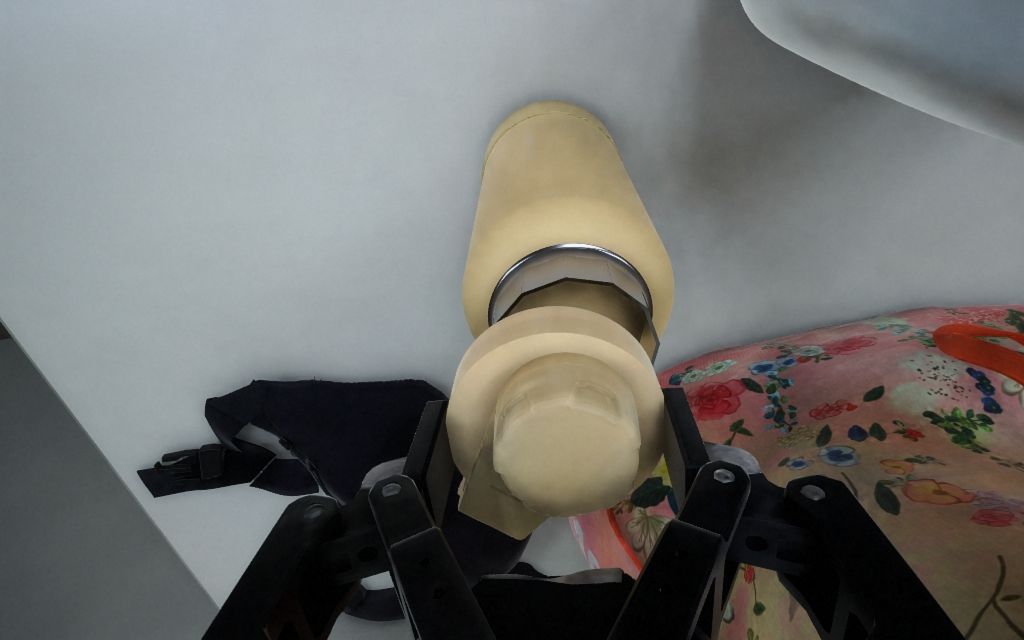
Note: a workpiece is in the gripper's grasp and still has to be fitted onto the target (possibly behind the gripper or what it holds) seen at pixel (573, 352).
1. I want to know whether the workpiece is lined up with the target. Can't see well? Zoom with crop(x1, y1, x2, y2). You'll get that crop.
crop(340, 190, 750, 600)
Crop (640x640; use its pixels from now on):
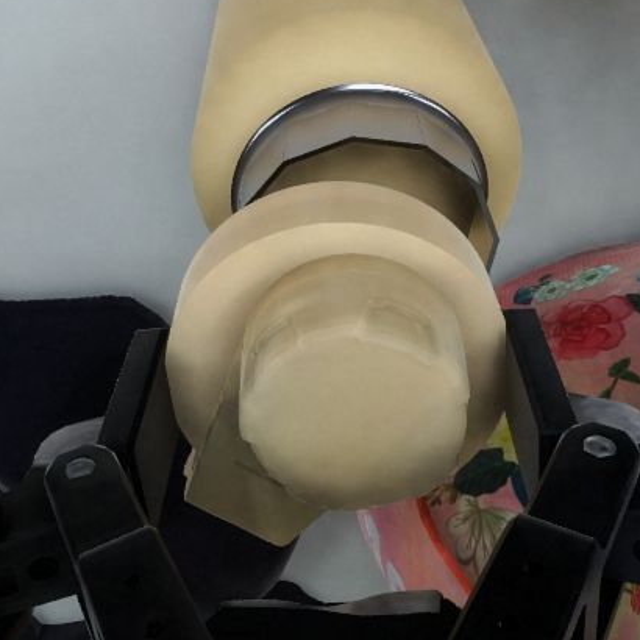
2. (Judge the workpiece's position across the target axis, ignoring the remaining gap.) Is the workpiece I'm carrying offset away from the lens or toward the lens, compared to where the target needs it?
It's offset away from the lens.
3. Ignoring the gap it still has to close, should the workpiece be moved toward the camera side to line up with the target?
Yes
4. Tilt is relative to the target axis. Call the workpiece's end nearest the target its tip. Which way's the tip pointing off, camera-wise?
Away from the camera.
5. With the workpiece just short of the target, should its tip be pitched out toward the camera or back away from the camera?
Out toward the camera
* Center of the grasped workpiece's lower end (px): [334, 325]
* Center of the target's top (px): [364, 254]
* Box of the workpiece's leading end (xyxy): [176, 179, 493, 450]
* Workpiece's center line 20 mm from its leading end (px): [337, 380]
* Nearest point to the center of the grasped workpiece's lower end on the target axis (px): [371, 311]
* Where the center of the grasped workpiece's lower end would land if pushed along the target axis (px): [330, 266]
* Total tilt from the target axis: 6°
